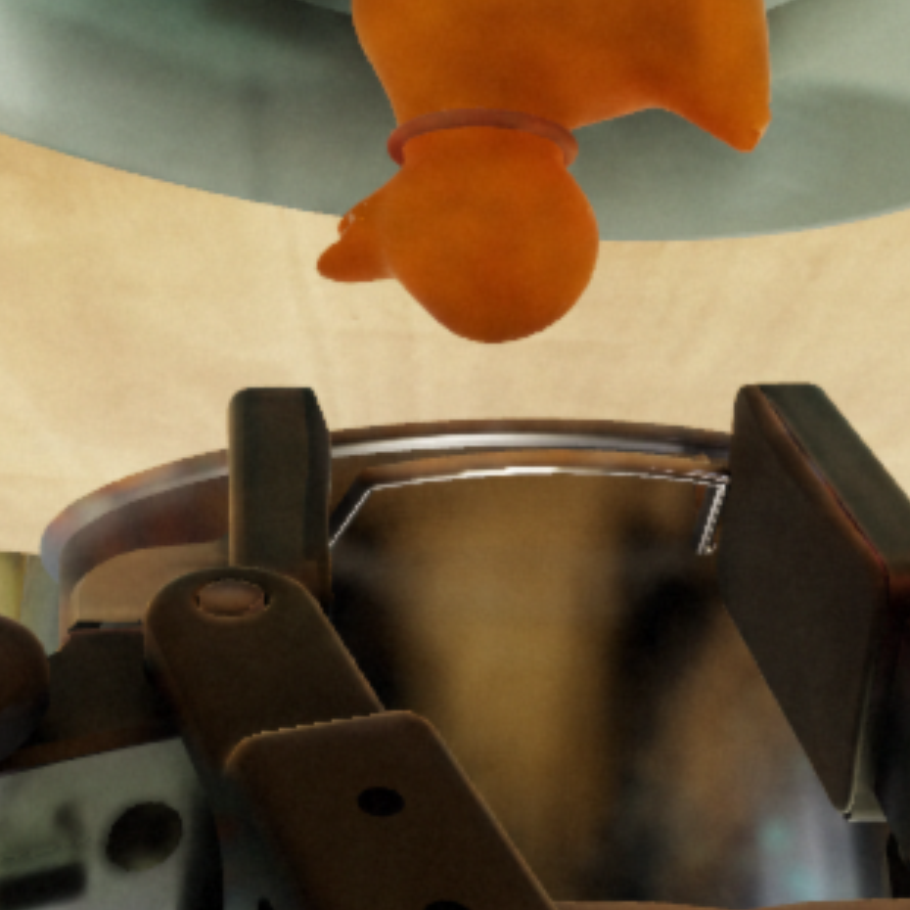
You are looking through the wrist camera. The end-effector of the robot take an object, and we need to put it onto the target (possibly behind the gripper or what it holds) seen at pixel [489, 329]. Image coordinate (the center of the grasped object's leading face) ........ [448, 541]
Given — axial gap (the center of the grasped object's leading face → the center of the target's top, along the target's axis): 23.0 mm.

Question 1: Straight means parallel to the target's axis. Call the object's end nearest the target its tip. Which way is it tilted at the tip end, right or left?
left

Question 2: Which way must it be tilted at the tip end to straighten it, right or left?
right

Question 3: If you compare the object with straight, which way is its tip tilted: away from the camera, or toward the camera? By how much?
Away from the camera, 5.5 degrees

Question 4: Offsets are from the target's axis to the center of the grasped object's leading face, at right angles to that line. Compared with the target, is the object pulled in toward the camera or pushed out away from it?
Pushed out

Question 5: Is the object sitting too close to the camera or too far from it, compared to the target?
Too far
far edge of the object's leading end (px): [448, 626]
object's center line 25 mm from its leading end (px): [460, 755]
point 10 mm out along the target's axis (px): [484, 414]
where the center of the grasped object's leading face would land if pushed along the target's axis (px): [460, 352]
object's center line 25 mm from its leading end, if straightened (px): [434, 756]
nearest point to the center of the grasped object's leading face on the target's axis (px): [477, 528]
